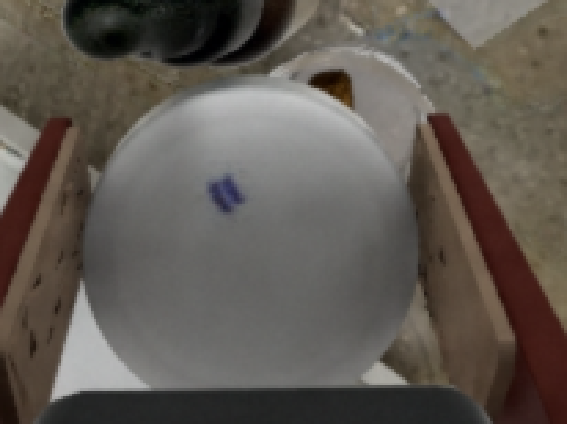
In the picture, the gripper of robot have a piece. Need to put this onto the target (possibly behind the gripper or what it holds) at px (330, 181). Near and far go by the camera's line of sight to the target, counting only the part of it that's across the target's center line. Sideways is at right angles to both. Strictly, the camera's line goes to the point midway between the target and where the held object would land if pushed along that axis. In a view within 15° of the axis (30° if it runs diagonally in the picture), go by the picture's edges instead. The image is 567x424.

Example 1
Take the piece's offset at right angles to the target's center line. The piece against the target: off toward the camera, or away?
away

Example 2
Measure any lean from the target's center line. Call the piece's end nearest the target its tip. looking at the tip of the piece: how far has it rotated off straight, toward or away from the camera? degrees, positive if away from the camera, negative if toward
+5°

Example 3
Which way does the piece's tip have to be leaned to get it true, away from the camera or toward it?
Toward

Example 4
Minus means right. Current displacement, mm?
10.2 mm

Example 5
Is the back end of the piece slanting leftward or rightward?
It slants rightward.
